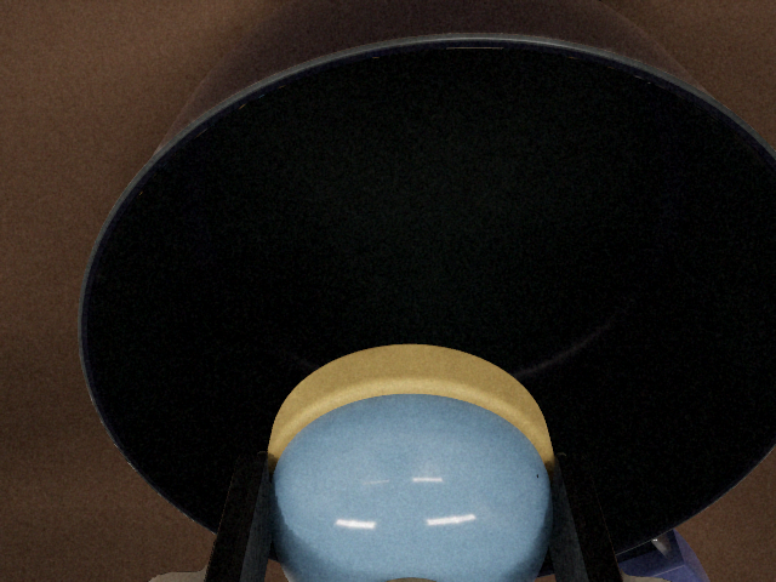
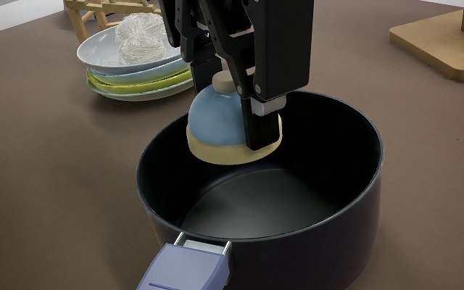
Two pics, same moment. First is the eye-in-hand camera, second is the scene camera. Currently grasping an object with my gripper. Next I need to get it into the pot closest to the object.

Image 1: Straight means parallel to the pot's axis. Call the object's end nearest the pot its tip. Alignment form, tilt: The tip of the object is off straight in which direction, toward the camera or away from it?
The tip is off straight by 5° away from the camera.
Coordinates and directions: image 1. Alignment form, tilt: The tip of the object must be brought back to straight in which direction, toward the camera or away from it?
The tip must be brought back 5° toward the camera.
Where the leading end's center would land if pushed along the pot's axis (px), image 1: (408, 425)
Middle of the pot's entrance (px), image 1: (447, 399)
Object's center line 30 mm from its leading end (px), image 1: (410, 564)
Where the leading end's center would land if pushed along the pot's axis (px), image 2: (237, 148)
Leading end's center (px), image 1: (409, 452)
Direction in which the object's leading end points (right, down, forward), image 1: [0.02, -0.54, 0.84]
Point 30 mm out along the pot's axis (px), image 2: (248, 111)
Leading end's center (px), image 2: (235, 138)
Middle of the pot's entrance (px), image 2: (254, 148)
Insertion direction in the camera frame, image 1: [0.00, -0.61, 0.79]
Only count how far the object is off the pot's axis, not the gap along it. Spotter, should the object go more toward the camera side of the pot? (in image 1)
Yes
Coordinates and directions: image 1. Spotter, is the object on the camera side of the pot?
No
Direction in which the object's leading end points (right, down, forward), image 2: [0.10, 0.85, 0.52]
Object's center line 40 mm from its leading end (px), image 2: (229, 85)
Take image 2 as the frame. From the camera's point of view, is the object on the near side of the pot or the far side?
The far side.
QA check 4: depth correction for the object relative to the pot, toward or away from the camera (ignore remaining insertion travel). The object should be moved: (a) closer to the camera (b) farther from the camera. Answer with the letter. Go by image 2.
a
